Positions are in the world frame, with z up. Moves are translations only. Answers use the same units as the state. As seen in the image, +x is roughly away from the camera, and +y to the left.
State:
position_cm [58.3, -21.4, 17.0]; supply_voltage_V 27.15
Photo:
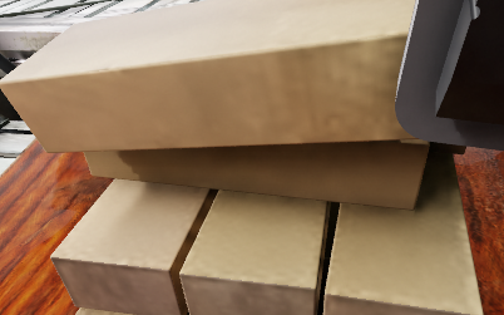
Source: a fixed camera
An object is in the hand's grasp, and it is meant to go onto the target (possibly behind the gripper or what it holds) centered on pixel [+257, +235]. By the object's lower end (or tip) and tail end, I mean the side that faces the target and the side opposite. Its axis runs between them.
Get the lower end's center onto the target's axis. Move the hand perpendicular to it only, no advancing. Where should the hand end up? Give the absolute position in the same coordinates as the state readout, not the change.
[57.2, -21.6, 17.0]

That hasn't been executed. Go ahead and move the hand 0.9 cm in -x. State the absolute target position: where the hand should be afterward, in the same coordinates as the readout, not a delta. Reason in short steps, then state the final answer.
Now at [58.3, -21.4, 17.0]
Move by [-0.9, 0.0, 0.0]
x: 58.3 - 0.9 = 57.4
y: -21.4 + 0.0 = -21.4
z: 17.0 + 0.0 = 17.0
So: [57.4, -21.4, 17.0]
